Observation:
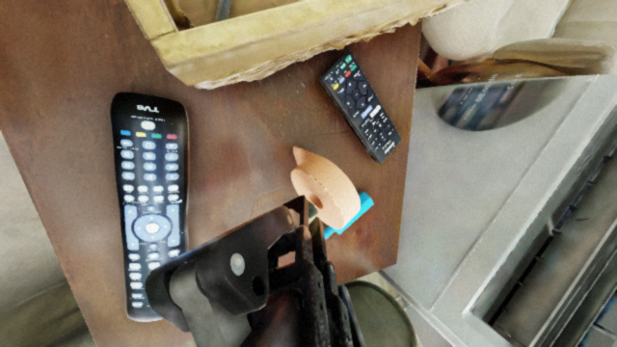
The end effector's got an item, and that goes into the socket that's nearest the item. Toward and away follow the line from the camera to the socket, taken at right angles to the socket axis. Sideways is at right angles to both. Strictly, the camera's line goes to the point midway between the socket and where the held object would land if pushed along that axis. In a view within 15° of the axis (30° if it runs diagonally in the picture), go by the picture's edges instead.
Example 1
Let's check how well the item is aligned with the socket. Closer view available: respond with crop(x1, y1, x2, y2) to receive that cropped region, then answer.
crop(260, 150, 360, 250)
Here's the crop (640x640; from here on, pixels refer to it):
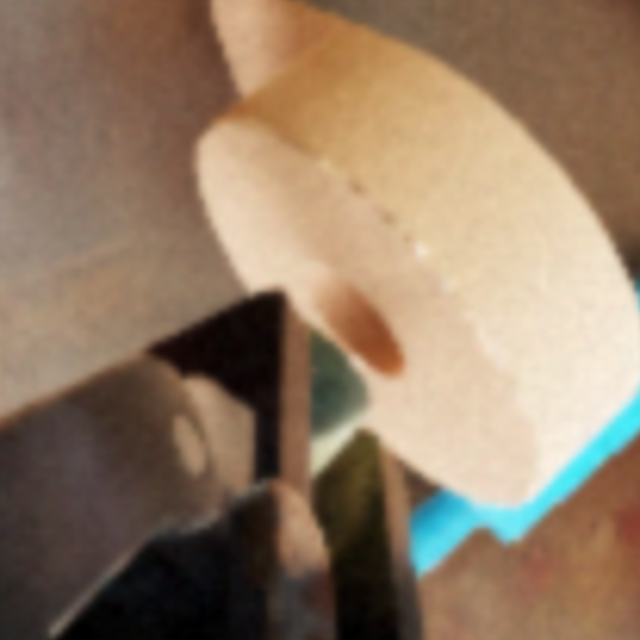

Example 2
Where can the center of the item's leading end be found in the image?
[318, 360]

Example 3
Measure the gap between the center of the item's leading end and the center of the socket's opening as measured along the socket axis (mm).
9.7

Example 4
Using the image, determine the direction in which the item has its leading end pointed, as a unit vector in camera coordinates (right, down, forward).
[0.64, -0.62, 0.45]

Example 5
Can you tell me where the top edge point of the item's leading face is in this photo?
[265, 310]

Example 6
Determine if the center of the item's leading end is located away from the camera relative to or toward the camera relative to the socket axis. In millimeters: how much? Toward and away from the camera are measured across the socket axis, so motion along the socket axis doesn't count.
Can't tell exactly from this view: probably between 17.0 mm toward and 5.0 mm toward. I'd look again from closer, or from another side.

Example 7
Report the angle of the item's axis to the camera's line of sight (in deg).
69.3

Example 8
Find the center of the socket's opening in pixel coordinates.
[352, 319]

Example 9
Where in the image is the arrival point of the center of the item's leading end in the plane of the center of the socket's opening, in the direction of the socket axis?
[372, 313]

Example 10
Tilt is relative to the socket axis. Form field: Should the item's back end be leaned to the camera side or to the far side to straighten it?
The back end should be leaned 4.3° to the far side.

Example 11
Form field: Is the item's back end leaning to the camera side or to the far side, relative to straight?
The back end leans 4.3° to the camera side.

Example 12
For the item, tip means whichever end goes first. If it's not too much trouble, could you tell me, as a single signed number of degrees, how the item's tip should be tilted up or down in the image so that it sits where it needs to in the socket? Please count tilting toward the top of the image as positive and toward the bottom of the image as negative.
-6.2°

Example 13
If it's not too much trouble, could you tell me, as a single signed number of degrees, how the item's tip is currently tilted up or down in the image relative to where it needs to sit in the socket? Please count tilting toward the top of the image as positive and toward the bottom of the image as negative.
+6.2°
